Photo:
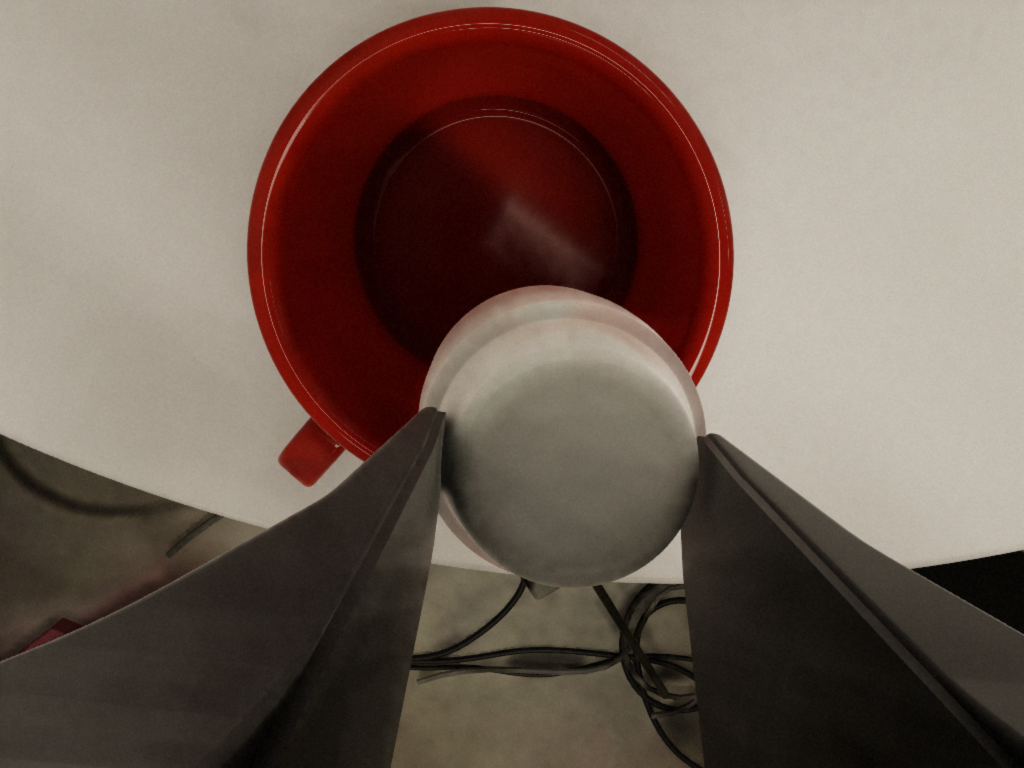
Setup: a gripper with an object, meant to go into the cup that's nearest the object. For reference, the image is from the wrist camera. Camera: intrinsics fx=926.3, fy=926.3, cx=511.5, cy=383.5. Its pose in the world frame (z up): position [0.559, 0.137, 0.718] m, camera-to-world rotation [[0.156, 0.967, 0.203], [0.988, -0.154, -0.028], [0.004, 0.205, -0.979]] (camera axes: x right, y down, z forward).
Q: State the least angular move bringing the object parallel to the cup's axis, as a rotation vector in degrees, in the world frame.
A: [1, 1, 0]

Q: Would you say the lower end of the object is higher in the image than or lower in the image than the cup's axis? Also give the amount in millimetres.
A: Lower, 25.7 mm

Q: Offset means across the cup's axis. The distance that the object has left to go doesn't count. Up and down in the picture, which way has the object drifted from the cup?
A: Down

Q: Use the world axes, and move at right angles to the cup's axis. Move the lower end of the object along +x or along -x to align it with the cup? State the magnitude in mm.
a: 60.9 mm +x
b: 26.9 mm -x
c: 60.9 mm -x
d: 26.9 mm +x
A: b

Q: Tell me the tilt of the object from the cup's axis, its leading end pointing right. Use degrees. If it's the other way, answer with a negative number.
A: 0

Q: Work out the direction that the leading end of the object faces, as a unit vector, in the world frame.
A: [0.02, -0.01, -1.00]

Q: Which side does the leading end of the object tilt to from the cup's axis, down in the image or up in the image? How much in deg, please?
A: Down, 1 deg

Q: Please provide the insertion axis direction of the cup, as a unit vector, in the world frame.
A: [0.00, 0.00, -1.00]
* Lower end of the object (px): (544, 404)
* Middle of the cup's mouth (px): (492, 266)
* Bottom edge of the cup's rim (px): (493, 479)
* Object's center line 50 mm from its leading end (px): (560, 479)
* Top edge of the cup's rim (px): (492, 31)
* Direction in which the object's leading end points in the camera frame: [-0.01, -0.18, 0.98]
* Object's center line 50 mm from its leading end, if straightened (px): (557, 487)
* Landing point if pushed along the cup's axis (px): (543, 400)
